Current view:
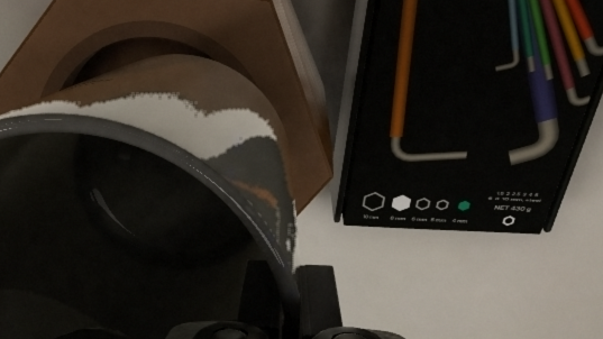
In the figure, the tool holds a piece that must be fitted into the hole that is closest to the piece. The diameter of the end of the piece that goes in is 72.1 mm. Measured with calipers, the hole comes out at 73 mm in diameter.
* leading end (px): (181, 164)
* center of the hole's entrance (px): (153, 143)
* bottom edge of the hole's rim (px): (157, 241)
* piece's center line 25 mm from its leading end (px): (168, 186)
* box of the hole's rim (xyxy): [50, 36, 257, 241]
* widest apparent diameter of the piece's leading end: 221 px
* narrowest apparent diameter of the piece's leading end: 208 px
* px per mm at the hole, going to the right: 2.8
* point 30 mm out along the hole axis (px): (135, 165)
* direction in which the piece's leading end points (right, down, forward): [0.07, -0.33, 0.94]
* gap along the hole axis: 26.9 mm
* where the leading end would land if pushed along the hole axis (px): (193, 144)
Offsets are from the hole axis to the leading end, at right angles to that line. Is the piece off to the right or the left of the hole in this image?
The right
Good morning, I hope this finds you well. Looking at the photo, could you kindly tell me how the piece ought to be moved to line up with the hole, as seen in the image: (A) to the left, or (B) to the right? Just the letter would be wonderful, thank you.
A
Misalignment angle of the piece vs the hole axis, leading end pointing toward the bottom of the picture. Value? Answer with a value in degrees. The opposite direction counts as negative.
0
